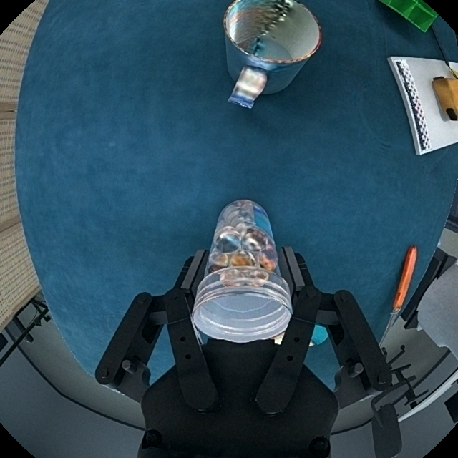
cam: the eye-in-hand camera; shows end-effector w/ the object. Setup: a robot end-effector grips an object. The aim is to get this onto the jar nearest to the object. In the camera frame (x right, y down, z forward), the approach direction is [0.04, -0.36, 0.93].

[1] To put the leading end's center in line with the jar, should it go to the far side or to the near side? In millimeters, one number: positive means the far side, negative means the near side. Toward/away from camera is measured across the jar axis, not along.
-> -4.7
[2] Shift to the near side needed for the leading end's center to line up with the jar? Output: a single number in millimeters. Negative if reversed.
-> 4.7
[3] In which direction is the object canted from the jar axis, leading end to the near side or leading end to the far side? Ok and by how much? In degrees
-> 14° to the near side
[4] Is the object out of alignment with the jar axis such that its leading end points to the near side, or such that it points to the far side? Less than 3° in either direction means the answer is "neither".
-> Near side
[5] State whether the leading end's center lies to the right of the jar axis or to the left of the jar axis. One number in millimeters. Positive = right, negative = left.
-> 0.4
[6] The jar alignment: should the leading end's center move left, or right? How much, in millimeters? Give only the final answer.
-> 0.4 mm left
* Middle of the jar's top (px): x=242, y=284
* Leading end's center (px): x=243, y=297
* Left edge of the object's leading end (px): x=197, y=296
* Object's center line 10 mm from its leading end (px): x=243, y=311
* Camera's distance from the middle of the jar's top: 12.8 cm
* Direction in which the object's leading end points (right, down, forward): [0.05, -0.58, 0.81]
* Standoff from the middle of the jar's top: 7.1 mm
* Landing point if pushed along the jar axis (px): x=243, y=290
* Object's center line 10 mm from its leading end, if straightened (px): x=243, y=308
